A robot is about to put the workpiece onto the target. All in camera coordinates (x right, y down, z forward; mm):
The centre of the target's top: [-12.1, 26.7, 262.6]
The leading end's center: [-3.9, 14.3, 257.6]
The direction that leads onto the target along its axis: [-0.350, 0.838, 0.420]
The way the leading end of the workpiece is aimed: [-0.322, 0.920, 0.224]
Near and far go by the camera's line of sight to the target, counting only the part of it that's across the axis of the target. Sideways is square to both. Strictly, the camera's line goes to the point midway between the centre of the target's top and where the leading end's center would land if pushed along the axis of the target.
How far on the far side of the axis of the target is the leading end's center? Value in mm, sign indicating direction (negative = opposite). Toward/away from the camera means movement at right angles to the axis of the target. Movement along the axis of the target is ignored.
2
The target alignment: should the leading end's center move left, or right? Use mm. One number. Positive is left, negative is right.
3
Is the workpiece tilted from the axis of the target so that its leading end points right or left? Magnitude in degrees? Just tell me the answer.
right, 3°
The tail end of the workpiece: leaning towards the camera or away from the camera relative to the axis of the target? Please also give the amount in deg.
away, 12°
